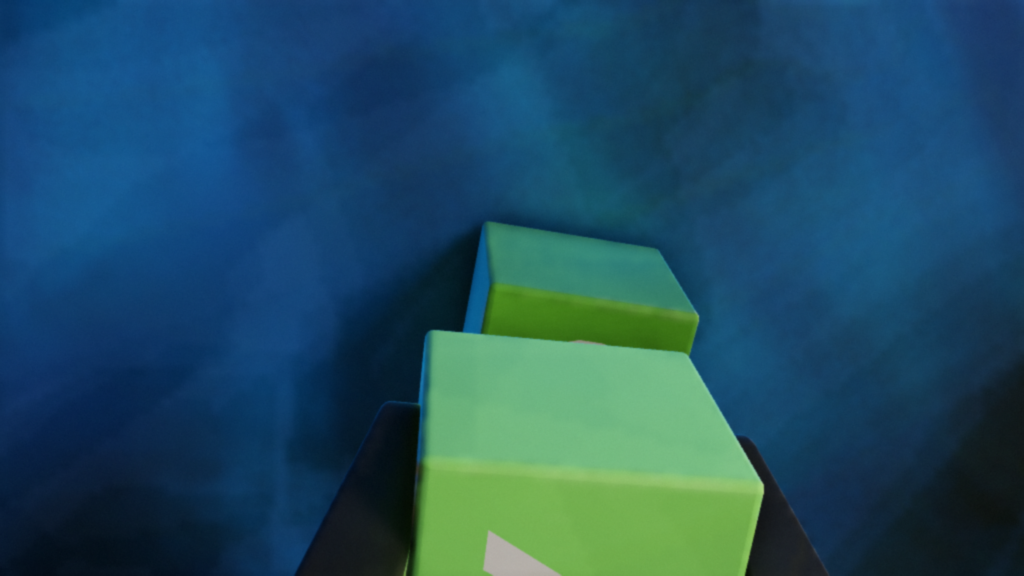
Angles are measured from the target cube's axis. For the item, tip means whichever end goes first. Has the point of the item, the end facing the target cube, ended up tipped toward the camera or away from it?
Away from it
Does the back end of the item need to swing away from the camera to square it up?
Yes
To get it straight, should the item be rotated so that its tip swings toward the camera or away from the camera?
Toward the camera
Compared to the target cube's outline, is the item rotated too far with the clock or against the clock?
against
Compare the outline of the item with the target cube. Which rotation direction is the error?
Counterclockwise
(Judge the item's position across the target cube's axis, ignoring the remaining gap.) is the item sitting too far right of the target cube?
no
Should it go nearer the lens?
No
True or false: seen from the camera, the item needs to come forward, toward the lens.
False
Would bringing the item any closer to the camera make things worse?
Yes
